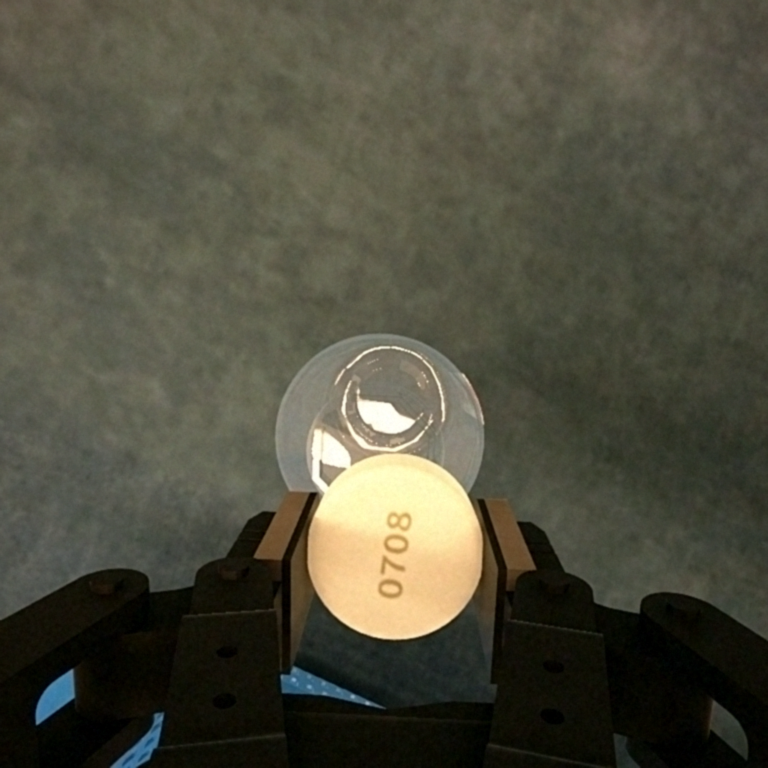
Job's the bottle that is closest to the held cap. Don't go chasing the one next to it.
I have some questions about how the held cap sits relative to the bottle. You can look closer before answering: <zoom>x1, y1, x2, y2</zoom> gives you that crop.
<zoom>180, 260, 590, 670</zoom>
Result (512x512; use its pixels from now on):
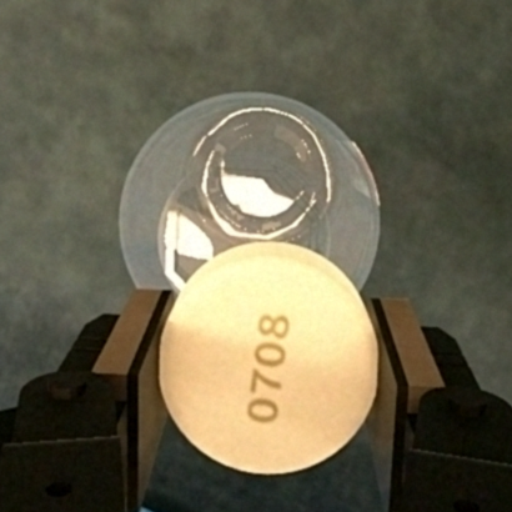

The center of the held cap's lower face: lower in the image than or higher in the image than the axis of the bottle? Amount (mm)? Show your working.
Leading end at [269, 339], bottle at [242, 246]
Gap along the axis ≈ 7.7 mm
Pushed straight on, it lands at [269, 328]
Its miss has a component of 81.5 px toward the bottom of the picture
Scale that way ≈ 5.27 px/mm
Offset = 81.5 / 5.27 = 15.5 mm
Final answer: lower, 15.5 mm

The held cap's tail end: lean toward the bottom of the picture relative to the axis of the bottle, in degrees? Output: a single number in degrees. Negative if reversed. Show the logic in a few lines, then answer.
Leading end at [269, 339]
10 mm back along its center line: [268, 356]
If it were straight, that would be at [268, 355]
The difference has a component of 1.3 px toward the bottom of the picture
At about 5.88 px/mm, that's 1.3 / 5.88 = 0.2 mm
Its tail end leans asin(0.2 / 10) = 1° that way, so its leading end points toward the top of the picture
Final answer: +1

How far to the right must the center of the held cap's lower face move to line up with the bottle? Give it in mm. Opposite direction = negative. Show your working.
Leading end at [269, 339], bottle at [242, 246]
Gap along the axis ≈ 7.7 mm
Pushed straight on, it lands at [269, 328]
Its miss has a component of 27.7 px to the right
Scale that way ≈ 5.32 px/mm
Offset = 27.7 / 5.32 = 5.2 mm
Final answer: -5.2
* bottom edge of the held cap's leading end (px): [269, 436]
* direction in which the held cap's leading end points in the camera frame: [0.03, -0.07, 1.00]
